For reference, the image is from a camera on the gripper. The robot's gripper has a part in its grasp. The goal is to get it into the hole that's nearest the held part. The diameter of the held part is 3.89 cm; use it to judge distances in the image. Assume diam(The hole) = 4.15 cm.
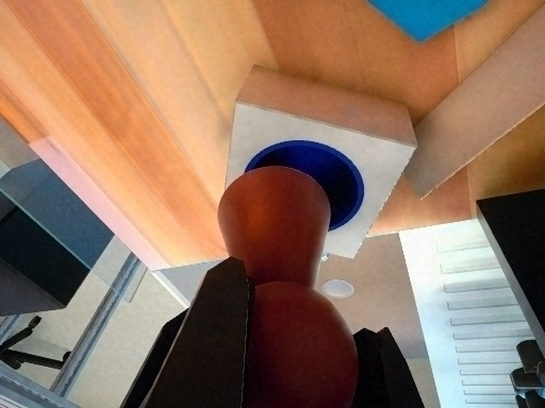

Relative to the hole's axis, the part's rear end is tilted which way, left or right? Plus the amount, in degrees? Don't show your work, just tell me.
right, 9.3°

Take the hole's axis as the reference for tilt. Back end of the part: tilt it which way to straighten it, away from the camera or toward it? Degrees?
Away from the camera, 11.7°
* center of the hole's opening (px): [301, 192]
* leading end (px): [274, 215]
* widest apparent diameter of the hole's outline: 111 px
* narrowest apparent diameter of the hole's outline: 84 px
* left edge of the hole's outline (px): [247, 182]
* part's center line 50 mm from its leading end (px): [281, 337]
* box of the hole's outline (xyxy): [247, 145, 358, 231]
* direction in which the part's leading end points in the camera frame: [-0.03, -0.53, 0.85]
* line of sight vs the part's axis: 33.7°
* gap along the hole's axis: 14 mm
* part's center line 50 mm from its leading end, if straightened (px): [242, 356]
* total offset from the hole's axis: 8 mm
